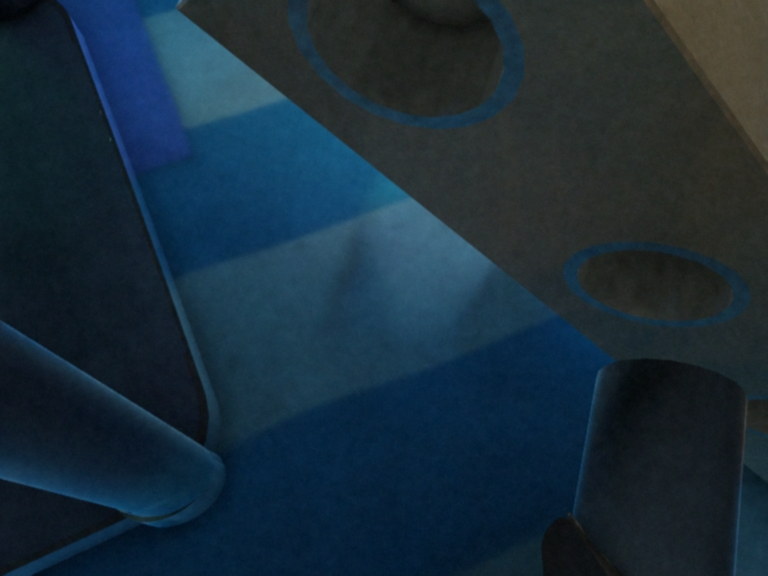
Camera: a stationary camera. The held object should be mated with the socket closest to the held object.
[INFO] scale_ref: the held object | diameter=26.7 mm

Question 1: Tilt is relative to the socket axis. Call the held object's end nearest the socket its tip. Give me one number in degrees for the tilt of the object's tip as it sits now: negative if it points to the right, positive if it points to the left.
+2°

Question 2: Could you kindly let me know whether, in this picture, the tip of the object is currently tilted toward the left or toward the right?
The tip is tilted toward the left.

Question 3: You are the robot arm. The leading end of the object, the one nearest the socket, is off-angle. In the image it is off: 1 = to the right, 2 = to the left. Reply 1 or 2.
2

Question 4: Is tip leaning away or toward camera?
away

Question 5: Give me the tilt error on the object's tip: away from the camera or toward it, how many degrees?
Away from the camera, 3°

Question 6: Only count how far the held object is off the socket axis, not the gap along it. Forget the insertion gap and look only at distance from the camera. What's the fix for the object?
Move it toward the camera.

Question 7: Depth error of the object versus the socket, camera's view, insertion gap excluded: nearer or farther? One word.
farther

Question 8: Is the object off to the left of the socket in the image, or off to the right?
It's off to the right.
